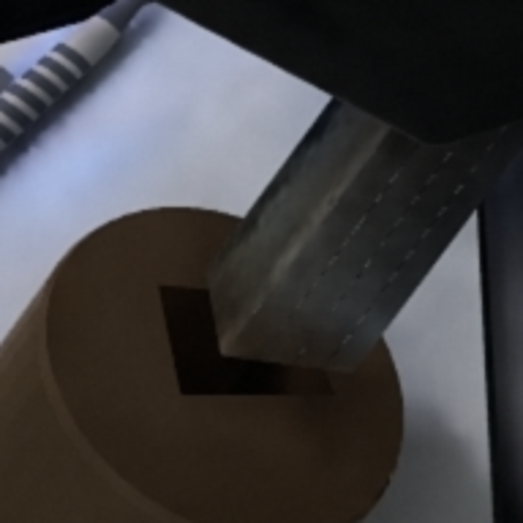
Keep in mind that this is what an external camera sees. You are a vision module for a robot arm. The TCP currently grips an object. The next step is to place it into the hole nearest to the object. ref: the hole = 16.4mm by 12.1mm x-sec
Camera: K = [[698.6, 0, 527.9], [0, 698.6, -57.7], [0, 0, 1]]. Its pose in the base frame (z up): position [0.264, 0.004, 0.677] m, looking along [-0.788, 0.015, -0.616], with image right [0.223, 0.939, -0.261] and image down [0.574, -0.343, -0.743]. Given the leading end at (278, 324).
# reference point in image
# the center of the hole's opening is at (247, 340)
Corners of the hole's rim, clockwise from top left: (157, 284), (299, 298), (334, 394), (178, 397)
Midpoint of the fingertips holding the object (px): (456, 88)
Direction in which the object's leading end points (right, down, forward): [-0.60, 0.80, 0.02]
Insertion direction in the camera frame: [-0.59, 0.81, 0.03]
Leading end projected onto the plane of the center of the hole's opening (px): (251, 360)
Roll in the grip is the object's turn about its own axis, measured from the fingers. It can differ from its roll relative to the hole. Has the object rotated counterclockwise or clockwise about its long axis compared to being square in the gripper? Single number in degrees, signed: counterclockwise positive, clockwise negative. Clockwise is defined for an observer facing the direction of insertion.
-2
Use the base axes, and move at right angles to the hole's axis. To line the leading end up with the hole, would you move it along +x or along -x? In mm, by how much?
2.1 mm -x
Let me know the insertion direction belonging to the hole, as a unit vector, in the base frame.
[0.31, -0.83, -0.46]
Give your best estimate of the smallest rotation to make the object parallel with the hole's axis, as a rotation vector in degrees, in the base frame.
[1, 0, 0]
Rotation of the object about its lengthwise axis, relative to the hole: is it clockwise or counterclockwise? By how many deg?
4 degrees clockwise
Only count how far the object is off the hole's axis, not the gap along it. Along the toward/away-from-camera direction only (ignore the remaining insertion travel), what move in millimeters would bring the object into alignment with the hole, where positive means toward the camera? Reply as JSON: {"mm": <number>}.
{"mm": -1.7}
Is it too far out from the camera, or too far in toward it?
Too far in toward the camera, 1.7 mm.
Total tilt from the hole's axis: 1 degree
